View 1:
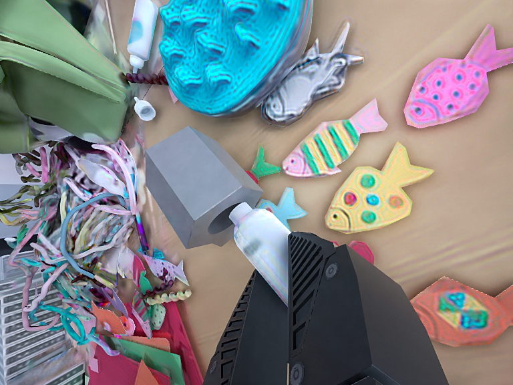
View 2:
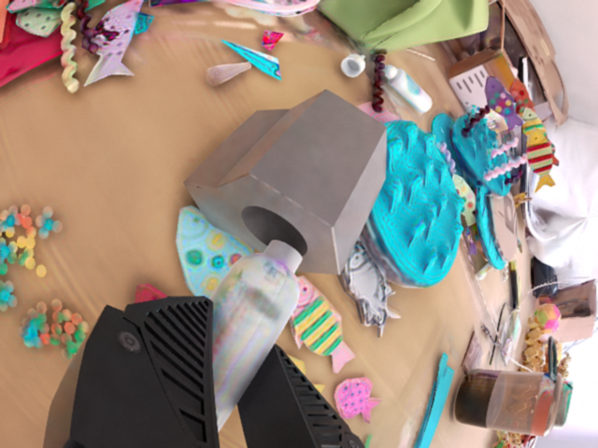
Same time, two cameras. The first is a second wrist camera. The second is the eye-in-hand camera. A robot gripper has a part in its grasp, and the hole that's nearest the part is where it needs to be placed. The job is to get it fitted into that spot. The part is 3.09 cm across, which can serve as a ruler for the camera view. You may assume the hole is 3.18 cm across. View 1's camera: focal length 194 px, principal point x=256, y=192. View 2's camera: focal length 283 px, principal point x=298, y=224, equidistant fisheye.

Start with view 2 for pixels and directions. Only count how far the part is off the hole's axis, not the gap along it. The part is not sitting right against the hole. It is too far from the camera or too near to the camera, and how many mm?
Too far from the camera, by 4.8 mm.
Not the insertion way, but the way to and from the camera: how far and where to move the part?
4.8 mm closer to the camera
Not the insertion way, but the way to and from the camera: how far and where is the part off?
4.8 mm too far from the camera
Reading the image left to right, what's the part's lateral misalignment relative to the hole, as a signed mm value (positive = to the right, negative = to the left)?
+8.8 mm
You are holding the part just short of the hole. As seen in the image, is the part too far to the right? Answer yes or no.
Yes
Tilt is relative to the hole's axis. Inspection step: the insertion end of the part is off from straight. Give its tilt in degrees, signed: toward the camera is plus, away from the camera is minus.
2.8°
